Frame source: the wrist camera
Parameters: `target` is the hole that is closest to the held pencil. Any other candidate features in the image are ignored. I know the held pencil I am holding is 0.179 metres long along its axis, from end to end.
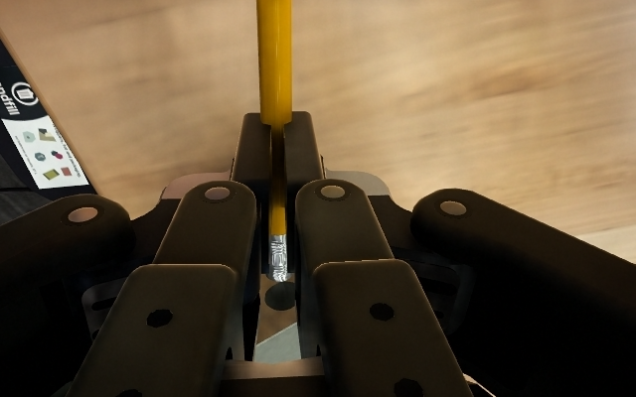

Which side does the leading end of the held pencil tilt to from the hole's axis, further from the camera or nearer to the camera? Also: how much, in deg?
6° nearer
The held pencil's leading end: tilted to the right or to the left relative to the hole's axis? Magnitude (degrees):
11° left
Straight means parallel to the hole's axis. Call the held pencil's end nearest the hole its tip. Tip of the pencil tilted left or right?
Left
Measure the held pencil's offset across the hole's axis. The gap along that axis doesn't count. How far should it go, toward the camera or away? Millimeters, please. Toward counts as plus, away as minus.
+3.8 mm
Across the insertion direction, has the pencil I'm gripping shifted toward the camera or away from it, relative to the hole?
It has shifted away from the camera.
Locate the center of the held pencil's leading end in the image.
(279,274)
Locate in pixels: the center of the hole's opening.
(283,295)
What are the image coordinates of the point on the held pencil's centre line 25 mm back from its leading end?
(277,196)
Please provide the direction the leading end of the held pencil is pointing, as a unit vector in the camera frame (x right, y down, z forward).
[-0.03, 0.87, 0.49]
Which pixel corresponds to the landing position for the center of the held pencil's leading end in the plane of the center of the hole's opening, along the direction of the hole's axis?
(282,285)
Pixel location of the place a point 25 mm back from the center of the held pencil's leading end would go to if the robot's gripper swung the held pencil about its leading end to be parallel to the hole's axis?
(260,205)
